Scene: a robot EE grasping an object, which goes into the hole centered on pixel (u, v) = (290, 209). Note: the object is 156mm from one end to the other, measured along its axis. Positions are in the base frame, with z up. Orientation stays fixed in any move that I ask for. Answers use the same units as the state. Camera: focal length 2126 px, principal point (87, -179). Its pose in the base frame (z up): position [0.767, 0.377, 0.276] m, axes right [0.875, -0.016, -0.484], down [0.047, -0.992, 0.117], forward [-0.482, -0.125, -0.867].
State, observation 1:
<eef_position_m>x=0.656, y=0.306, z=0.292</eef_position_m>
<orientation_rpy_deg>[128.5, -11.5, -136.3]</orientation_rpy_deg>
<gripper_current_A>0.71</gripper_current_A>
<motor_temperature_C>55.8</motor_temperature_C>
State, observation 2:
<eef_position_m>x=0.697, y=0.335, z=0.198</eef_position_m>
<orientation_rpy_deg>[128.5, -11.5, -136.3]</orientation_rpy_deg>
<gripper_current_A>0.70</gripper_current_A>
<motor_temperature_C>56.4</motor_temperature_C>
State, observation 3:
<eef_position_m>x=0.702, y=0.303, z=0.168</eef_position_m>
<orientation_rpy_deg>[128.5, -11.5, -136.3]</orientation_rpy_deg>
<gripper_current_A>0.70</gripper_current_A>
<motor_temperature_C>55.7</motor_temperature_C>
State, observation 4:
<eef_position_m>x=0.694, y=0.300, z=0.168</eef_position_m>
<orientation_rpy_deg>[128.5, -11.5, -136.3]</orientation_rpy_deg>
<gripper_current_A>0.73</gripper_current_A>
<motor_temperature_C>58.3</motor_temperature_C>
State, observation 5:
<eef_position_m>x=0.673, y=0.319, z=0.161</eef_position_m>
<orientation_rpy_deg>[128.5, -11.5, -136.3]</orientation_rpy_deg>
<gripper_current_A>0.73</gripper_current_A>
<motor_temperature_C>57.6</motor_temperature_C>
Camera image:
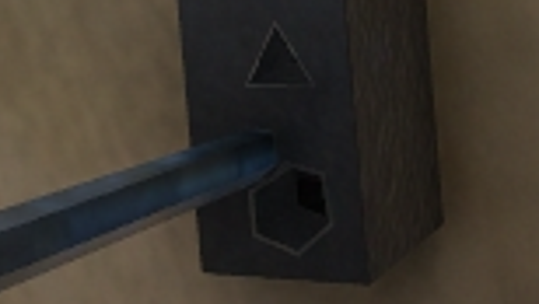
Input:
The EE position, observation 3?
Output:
x=0.702, y=0.303, z=0.168
